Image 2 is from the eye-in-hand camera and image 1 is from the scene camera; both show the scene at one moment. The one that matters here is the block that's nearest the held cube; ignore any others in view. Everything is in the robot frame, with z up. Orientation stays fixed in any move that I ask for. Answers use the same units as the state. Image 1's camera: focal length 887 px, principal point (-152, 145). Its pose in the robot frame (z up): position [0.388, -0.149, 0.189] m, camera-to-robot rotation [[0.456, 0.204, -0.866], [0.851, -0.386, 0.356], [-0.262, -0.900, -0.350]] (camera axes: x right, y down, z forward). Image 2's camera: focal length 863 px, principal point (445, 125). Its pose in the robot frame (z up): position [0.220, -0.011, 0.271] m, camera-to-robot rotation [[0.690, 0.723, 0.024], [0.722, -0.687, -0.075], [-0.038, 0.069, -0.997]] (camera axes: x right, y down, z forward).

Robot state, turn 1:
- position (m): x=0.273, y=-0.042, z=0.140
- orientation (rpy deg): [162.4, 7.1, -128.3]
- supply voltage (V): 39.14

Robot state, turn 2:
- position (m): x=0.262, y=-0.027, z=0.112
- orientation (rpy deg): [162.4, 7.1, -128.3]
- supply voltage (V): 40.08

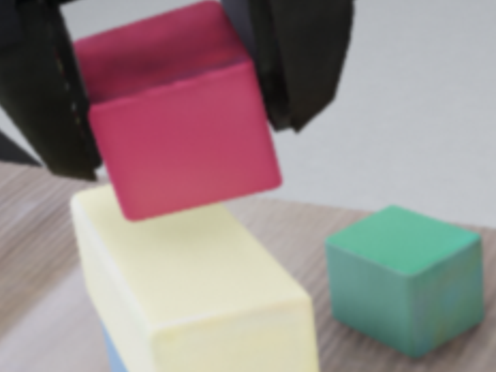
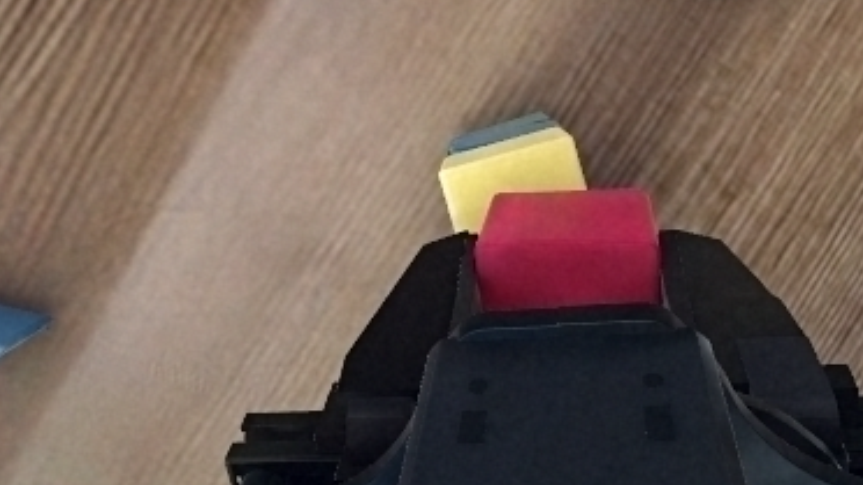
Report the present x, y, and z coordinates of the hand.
x=0.262, y=-0.027, z=0.112
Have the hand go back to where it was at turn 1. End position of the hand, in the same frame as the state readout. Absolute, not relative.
x=0.273, y=-0.042, z=0.140
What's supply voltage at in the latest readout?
40.08 V
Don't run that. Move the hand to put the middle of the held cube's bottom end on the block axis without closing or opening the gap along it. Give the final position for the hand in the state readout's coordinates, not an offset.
x=0.264, y=-0.037, z=0.112
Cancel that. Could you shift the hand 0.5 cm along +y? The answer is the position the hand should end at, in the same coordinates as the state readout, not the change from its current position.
x=0.262, y=-0.022, z=0.112
